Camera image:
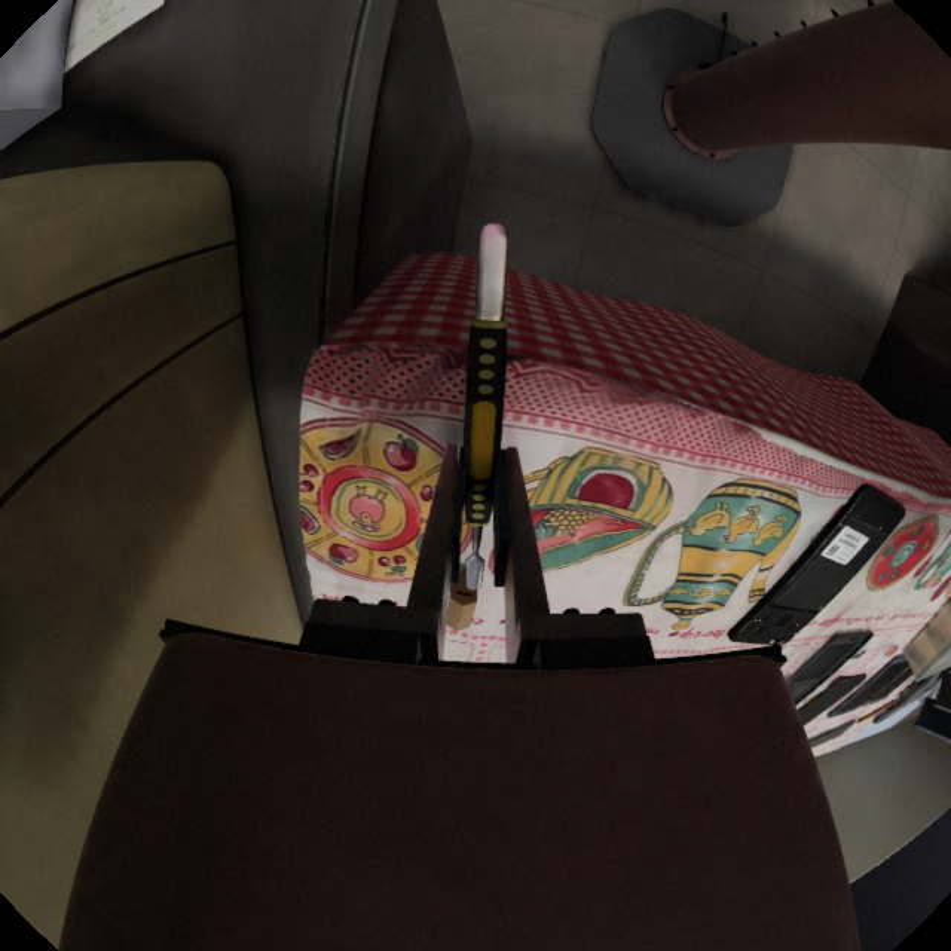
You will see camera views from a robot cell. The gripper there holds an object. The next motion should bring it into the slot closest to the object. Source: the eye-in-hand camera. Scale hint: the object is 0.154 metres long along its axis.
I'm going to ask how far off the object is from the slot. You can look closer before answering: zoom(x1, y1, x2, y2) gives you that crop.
zoom(410, 520, 560, 670)
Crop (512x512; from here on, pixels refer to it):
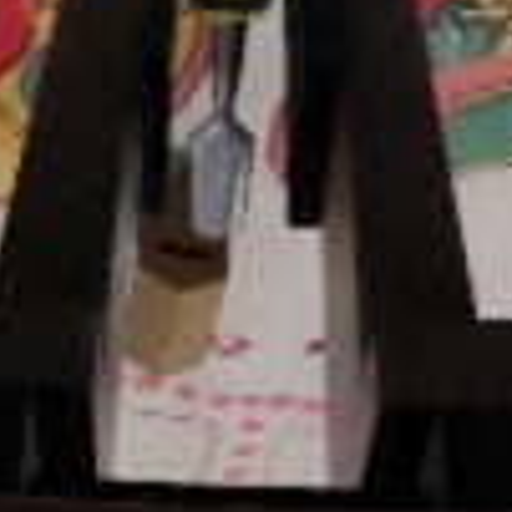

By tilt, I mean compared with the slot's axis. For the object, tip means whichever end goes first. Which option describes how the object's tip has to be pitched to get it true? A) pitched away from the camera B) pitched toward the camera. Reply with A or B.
B

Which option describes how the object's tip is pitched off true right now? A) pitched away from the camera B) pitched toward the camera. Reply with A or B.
A

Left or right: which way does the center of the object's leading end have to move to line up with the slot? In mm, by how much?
3.8 mm left

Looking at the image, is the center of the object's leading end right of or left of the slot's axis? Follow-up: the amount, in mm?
3.8 mm right

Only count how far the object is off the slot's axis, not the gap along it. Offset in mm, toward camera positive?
6.3 mm

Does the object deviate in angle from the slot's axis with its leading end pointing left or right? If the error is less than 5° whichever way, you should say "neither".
right

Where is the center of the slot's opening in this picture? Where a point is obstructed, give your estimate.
(184, 251)

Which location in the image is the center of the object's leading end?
(216, 236)

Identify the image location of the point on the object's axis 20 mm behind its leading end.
(222, 146)

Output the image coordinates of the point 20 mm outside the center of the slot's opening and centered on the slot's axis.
(207, 161)

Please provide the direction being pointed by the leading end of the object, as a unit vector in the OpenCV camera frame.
[-0.04, 0.76, 0.64]

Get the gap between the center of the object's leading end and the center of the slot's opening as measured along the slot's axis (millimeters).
12.6

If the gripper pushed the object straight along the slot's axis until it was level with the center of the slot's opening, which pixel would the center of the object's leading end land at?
(201, 290)

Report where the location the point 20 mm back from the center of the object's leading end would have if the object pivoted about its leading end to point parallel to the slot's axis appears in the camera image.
(243, 138)
